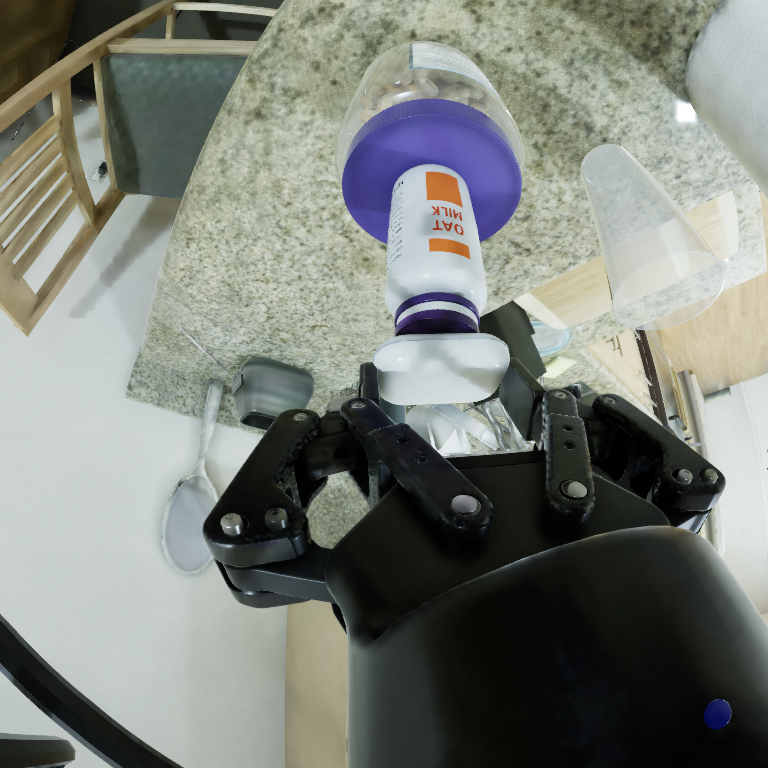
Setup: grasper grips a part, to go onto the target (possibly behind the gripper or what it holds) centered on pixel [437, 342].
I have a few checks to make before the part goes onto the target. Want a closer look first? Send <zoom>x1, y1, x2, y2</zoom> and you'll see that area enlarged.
<zoom>360, 280, 520, 440</zoom>
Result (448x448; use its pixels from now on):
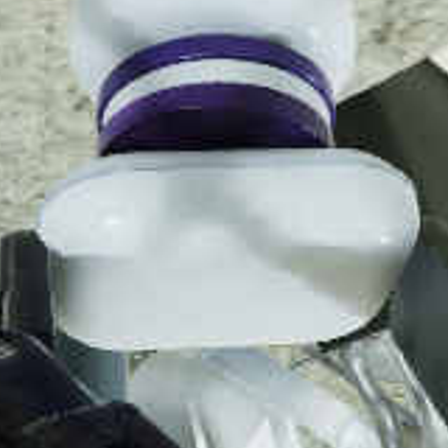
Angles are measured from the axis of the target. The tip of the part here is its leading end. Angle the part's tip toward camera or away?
toward
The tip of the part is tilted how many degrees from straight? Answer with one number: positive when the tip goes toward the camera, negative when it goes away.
-4°
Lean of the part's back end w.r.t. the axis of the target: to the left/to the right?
Right
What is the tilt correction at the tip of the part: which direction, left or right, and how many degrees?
Right, 5°
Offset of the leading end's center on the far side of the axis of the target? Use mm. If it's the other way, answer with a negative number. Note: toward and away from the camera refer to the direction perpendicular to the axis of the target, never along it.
5
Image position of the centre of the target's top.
[215, 175]
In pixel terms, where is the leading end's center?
[219, 206]
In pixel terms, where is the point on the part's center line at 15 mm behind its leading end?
[229, 287]
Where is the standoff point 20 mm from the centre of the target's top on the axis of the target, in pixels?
[218, 288]
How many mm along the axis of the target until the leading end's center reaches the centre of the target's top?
3 mm
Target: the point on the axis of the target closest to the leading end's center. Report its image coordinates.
[216, 191]
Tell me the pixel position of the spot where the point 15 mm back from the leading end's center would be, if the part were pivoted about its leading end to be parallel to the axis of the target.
[221, 290]
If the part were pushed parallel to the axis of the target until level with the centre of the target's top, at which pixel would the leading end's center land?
[218, 190]
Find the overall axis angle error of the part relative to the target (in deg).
6°
